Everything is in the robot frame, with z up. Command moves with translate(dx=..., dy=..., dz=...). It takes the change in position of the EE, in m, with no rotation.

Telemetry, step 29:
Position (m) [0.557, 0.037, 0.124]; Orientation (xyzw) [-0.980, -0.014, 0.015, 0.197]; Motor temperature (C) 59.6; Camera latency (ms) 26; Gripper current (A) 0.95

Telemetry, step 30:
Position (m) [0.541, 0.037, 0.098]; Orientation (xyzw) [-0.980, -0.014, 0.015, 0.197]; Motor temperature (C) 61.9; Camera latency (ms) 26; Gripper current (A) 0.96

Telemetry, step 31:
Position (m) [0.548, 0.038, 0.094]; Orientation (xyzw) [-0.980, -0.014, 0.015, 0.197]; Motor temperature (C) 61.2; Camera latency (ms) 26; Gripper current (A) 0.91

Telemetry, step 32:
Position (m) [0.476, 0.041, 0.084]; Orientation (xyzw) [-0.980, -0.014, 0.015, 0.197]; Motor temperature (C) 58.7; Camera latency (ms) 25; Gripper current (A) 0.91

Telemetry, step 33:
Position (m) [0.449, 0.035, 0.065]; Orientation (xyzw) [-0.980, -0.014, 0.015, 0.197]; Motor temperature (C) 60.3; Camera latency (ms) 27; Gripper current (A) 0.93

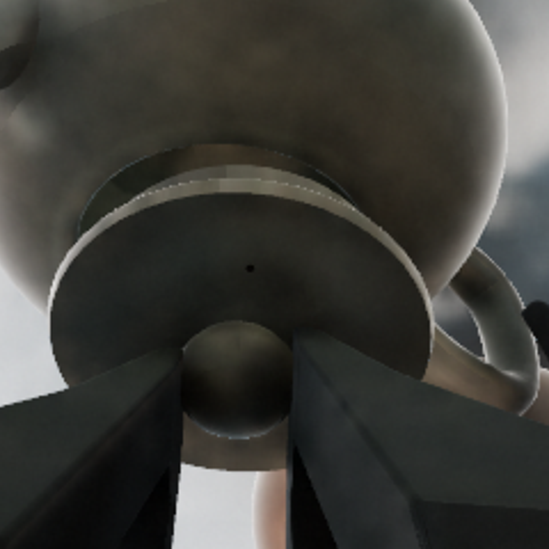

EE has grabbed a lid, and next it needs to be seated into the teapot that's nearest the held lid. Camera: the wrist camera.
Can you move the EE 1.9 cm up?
translate(dx=0.000, dy=0.000, dz=0.019)
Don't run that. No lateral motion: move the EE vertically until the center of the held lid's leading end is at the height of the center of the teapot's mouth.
translate(dx=0.000, dy=0.000, dz=-0.008)
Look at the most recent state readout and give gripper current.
0.93 A
